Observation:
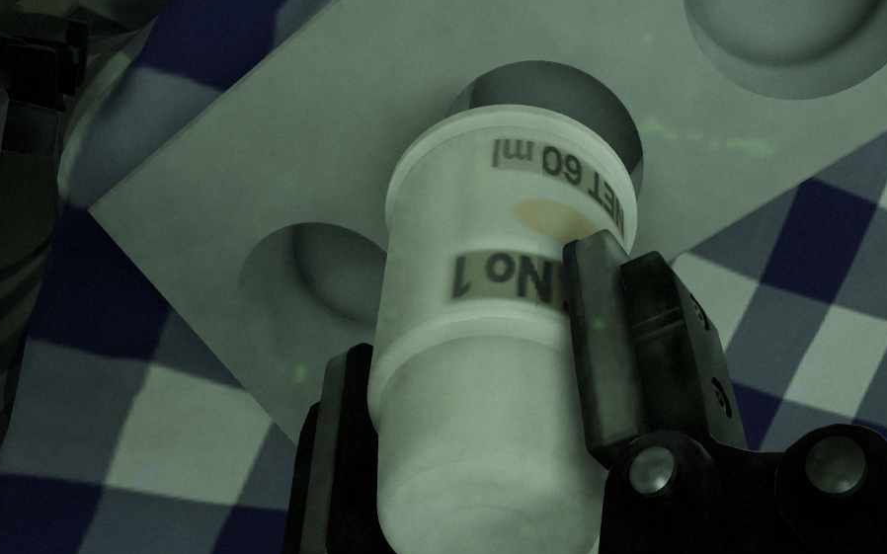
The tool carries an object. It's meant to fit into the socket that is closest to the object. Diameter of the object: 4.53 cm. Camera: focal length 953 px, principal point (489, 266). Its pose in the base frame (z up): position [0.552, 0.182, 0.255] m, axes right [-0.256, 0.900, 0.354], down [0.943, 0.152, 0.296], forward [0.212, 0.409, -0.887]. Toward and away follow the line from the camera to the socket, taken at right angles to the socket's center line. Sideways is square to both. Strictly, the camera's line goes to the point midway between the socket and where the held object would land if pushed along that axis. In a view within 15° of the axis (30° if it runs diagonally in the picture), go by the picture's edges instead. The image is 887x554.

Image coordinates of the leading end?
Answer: (510, 213)
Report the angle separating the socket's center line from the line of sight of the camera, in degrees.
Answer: 19°
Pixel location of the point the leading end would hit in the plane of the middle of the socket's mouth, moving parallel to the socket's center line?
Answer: (539, 154)
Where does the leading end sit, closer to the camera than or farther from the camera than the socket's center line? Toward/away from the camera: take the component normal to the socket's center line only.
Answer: closer
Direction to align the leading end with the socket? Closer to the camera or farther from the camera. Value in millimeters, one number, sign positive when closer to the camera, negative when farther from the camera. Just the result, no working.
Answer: -3
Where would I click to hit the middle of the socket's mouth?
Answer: (537, 165)
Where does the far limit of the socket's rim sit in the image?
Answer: (496, 252)
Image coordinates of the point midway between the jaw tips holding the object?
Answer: (495, 318)
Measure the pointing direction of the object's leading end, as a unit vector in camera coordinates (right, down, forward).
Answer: [0.06, -0.61, 0.79]
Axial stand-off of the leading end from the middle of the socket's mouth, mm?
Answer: 38 mm
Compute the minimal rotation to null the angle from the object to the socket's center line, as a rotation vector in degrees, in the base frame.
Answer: [10, -10, -8]
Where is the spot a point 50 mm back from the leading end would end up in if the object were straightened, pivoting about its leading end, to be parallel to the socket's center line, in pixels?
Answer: (450, 340)
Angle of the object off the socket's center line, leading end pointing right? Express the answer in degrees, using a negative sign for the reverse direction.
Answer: -12
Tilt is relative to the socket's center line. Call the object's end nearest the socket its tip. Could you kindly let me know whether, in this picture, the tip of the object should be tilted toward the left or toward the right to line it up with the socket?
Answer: The tip should be tilted toward the right.
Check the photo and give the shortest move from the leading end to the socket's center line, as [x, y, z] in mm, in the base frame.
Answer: [2.6, 0.5, -0.4]
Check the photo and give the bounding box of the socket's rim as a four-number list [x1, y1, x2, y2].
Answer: [435, 61, 643, 262]
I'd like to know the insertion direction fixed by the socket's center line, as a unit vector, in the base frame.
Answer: [-0.23, 0.47, -0.85]
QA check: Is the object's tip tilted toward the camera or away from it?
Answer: The tip is tilted 11° toward the camera.
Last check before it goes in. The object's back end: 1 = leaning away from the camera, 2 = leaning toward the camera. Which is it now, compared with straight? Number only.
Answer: 1
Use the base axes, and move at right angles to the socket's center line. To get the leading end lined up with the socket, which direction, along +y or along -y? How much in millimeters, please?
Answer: +y, 1 mm
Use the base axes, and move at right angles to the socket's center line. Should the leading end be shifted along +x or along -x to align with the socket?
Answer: +x
